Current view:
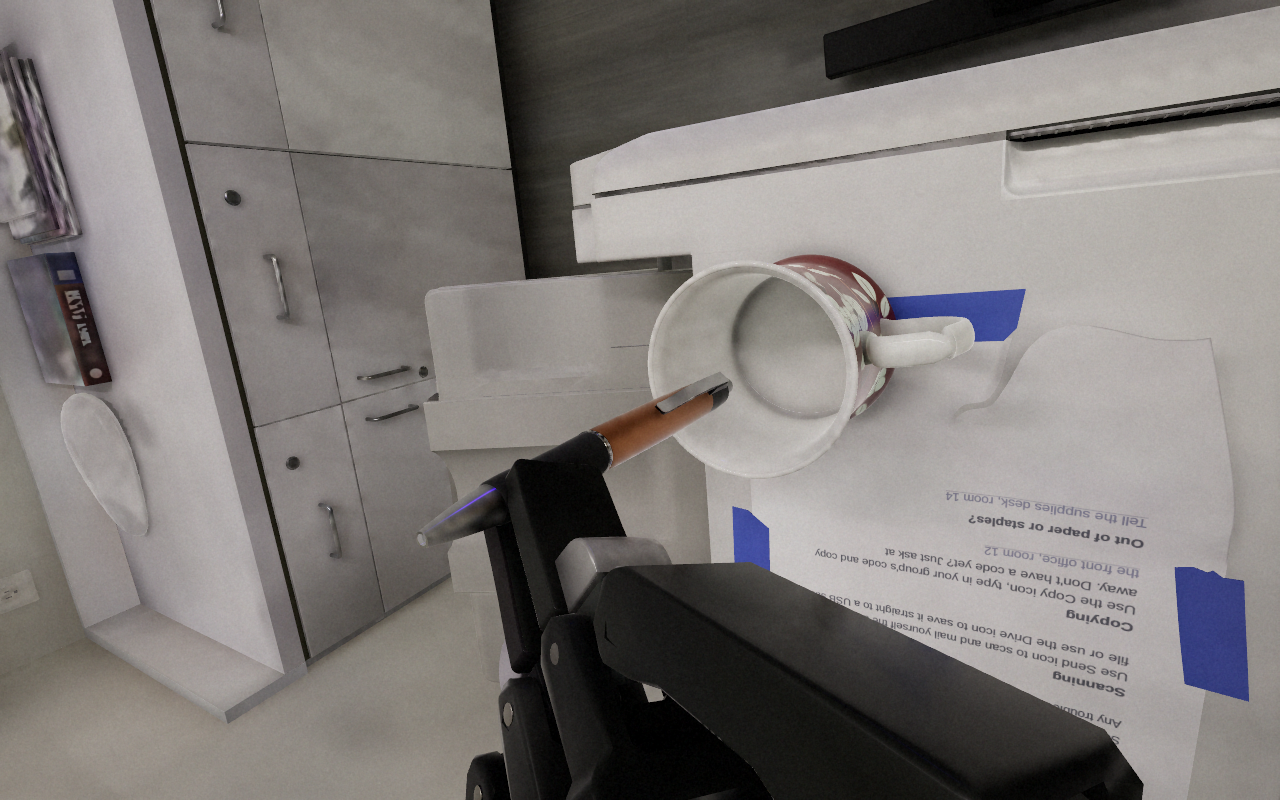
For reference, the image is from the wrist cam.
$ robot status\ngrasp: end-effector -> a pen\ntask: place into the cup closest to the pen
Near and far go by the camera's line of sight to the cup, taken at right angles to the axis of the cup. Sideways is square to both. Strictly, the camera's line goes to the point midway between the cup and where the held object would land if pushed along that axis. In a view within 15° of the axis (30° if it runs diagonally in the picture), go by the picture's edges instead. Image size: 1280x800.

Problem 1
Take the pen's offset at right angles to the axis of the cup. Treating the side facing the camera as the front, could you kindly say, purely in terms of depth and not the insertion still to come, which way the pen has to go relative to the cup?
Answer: Toward the back
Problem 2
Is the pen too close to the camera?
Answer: Yes.
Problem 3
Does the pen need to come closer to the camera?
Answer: No.
